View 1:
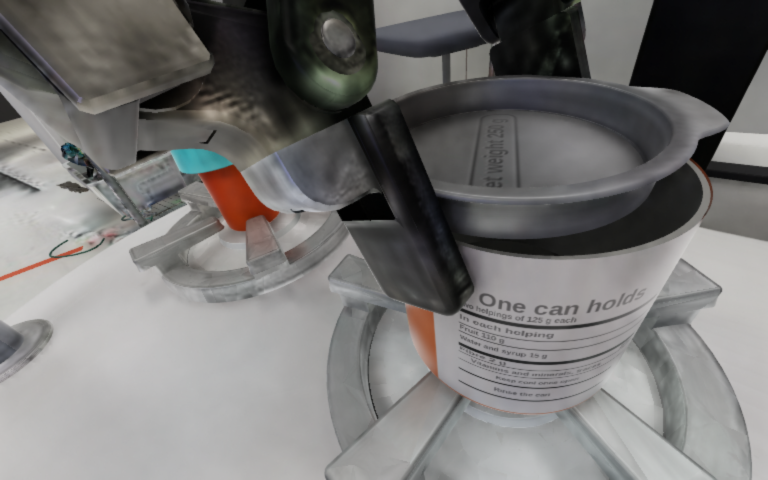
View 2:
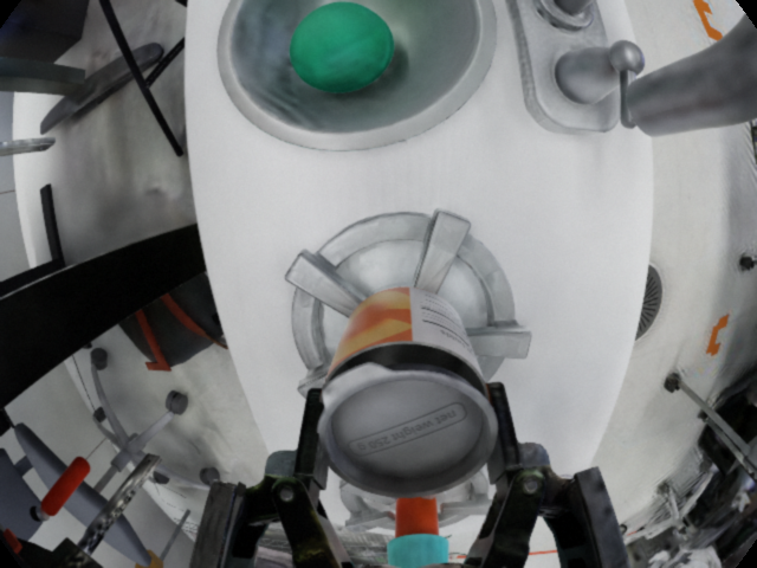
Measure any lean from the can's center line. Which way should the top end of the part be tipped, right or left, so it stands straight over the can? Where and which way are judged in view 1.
It should be tipped left.

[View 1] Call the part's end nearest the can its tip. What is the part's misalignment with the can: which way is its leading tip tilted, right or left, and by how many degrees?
Left, 1.8 degrees

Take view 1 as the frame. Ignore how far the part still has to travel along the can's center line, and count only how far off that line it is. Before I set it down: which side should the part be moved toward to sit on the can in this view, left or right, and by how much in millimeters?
Right, 6 millimeters

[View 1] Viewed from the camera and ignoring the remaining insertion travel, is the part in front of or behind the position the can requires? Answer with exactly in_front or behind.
behind

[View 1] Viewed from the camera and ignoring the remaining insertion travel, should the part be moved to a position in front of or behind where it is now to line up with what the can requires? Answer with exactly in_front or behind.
in_front

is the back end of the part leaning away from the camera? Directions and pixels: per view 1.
no

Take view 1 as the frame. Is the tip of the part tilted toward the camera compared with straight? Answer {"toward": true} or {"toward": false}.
{"toward": false}

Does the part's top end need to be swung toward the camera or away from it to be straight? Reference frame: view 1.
The top end needs to be swung away from the camera.
